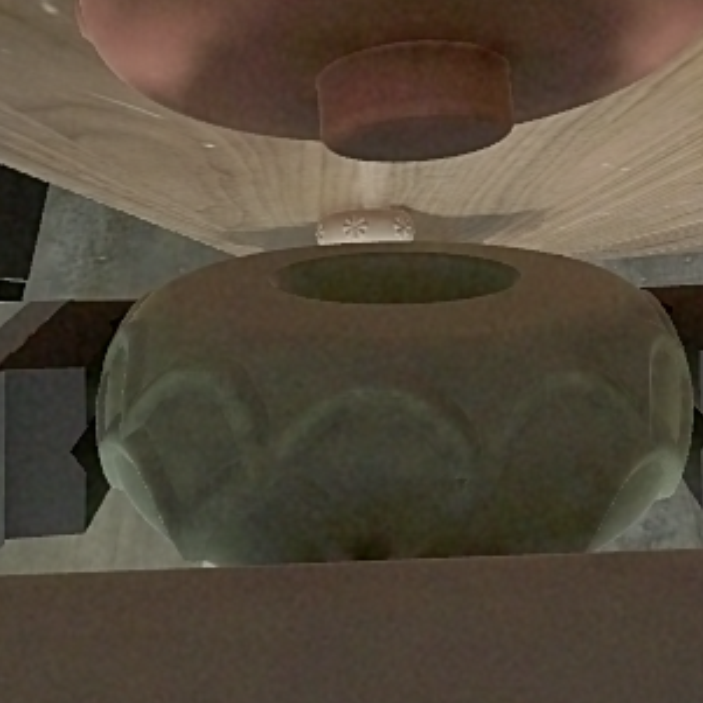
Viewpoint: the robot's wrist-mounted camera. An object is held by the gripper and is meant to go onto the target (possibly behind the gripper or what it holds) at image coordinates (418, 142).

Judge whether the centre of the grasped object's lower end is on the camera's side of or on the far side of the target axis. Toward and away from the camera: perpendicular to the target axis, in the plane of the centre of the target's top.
far side
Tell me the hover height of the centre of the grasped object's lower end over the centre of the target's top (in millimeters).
15
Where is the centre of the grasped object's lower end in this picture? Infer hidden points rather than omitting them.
x=395, y=272
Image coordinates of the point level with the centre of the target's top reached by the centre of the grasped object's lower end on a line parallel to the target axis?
x=388, y=157
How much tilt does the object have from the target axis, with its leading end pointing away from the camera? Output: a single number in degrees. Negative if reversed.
-13
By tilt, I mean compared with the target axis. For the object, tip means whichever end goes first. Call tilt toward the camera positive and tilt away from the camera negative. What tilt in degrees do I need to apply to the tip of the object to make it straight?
-13°
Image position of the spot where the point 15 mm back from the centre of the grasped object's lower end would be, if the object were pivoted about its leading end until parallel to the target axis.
x=403, y=414
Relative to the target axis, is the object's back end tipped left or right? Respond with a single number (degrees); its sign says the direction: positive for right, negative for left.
-4
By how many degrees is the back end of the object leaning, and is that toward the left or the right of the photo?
4°, toward the left.
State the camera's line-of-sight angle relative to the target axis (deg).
76
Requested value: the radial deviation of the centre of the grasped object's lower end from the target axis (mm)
8
